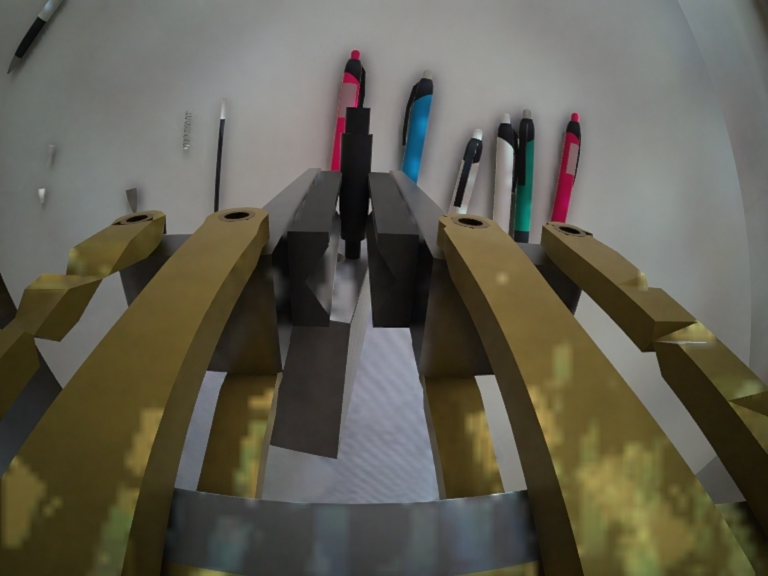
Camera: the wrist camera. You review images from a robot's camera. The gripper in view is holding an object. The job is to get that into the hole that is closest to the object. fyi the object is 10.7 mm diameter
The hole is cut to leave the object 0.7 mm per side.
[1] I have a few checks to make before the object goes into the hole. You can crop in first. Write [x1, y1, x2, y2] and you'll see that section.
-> [270, 140, 410, 280]
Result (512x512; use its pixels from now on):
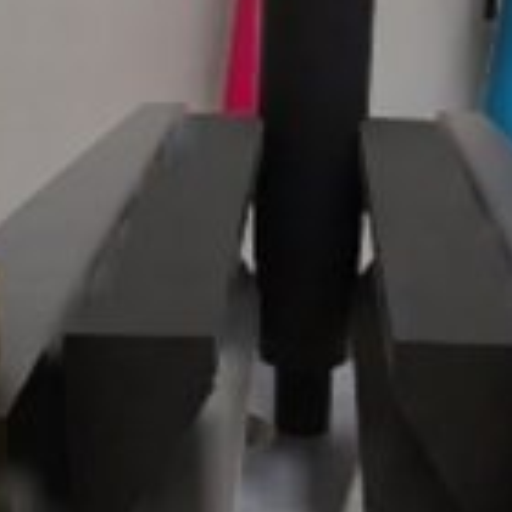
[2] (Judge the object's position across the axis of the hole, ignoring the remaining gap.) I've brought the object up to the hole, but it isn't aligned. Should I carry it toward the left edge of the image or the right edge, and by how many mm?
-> The left edge, 9.0 mm
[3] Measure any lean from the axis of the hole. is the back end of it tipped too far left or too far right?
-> left
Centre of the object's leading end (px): (302, 426)
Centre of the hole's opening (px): (212, 426)
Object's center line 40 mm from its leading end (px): (315, 28)
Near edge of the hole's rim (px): (208, 449)
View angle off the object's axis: 68°
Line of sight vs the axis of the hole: 68°
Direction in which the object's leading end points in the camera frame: [-0.06, 0.89, 0.44]
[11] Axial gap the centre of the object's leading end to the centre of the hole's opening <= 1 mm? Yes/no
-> Yes
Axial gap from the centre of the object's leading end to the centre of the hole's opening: 0.8 mm
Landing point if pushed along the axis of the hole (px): (301, 433)
